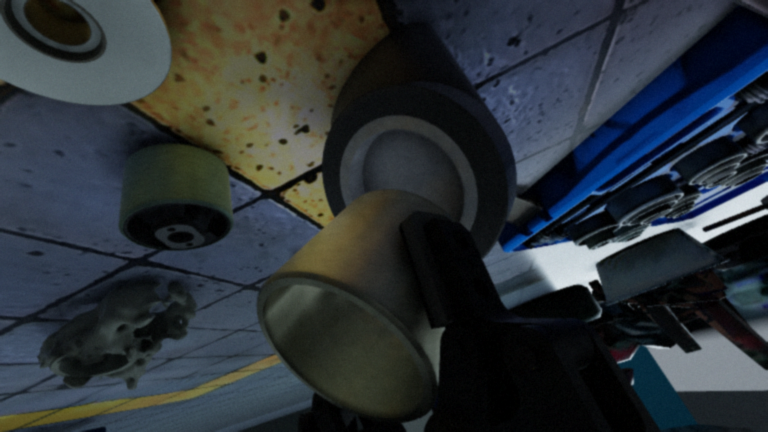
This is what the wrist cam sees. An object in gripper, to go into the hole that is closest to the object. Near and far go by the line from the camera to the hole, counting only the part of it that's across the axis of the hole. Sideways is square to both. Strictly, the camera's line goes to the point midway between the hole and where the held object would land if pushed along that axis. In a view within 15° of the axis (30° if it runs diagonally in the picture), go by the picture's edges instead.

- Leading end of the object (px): (402, 253)
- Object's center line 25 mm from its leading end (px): (380, 287)
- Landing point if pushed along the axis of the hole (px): (424, 228)
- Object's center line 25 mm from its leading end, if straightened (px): (376, 281)
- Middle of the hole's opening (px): (401, 193)

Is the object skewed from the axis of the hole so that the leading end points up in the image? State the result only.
Yes

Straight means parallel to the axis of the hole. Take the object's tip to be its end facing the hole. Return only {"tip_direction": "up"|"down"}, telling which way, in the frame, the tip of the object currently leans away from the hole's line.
{"tip_direction": "up"}
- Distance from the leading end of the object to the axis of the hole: 23.1 mm
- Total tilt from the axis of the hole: 7°
